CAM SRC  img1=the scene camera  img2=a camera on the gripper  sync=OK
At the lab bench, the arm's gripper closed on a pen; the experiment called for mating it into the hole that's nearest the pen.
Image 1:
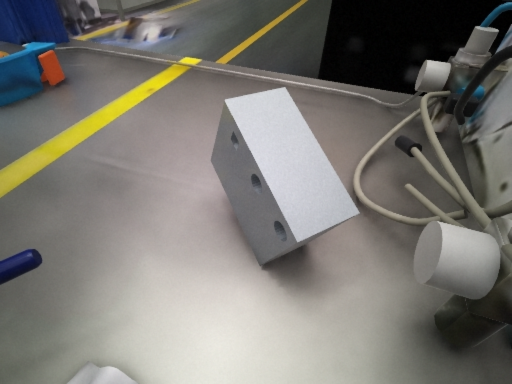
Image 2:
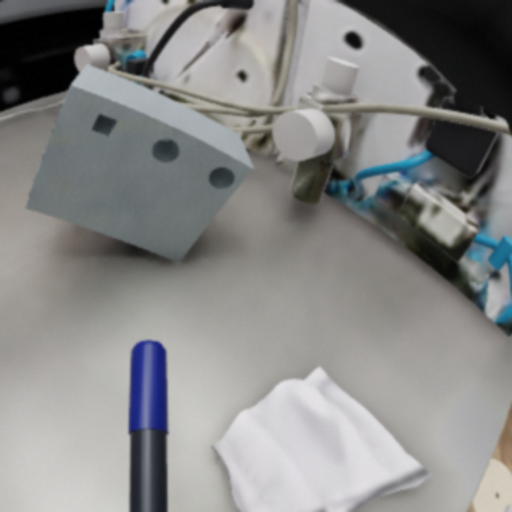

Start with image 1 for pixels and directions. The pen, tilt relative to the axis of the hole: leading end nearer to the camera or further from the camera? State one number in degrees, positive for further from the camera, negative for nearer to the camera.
-6

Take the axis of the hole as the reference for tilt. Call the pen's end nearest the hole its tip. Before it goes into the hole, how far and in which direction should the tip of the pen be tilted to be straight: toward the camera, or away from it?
6° away from the camera

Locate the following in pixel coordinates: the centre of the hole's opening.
[256, 184]

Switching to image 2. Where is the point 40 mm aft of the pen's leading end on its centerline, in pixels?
[148, 475]

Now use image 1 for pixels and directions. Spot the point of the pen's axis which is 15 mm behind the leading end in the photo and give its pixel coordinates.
[6, 270]

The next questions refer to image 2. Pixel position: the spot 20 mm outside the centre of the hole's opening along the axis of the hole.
[166, 166]

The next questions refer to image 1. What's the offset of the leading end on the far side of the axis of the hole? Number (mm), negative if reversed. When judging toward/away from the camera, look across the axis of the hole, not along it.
7.0

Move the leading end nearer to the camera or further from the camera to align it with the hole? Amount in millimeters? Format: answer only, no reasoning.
nearer, 7.0 mm

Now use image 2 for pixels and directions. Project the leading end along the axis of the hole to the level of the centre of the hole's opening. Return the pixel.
[153, 155]

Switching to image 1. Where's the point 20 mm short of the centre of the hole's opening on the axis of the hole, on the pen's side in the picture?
[230, 193]

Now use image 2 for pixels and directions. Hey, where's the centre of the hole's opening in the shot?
[165, 150]

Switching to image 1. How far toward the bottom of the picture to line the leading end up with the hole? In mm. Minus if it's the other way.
2.2

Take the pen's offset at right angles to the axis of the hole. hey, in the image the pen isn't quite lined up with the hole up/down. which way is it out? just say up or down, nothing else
up

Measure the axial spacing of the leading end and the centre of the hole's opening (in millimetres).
133.6 mm

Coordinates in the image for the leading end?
[37, 256]

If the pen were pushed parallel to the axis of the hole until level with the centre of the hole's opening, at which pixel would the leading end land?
[251, 182]

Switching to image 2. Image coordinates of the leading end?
[148, 346]

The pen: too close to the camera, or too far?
Too far

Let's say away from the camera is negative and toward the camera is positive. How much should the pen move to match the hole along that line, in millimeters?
+3.3 mm
